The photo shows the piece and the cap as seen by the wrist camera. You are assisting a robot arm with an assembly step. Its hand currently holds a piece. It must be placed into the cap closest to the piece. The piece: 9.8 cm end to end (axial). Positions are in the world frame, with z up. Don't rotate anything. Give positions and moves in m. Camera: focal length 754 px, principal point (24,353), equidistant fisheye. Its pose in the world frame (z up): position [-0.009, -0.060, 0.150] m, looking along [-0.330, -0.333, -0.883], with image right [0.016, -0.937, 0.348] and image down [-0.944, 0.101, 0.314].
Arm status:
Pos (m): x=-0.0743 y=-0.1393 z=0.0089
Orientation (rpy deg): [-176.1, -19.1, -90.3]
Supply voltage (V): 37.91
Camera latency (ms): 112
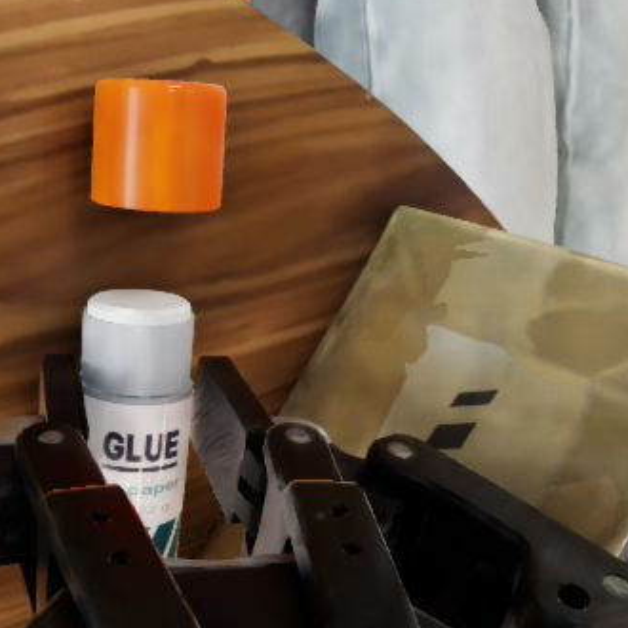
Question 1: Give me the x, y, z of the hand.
x=-0.0743 y=-0.1393 z=0.0089
